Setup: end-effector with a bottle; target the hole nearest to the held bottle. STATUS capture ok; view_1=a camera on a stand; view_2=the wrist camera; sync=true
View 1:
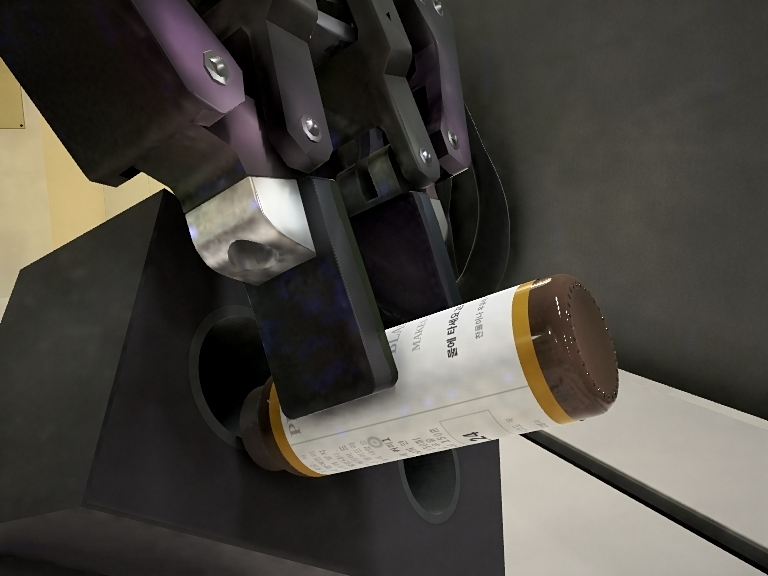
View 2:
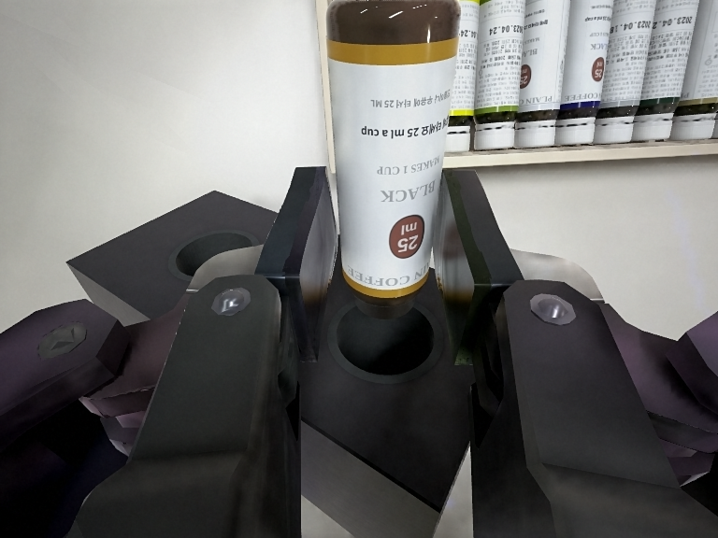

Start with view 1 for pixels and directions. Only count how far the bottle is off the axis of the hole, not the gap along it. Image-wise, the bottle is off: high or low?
Low

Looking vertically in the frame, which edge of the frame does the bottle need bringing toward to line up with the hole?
The top edge
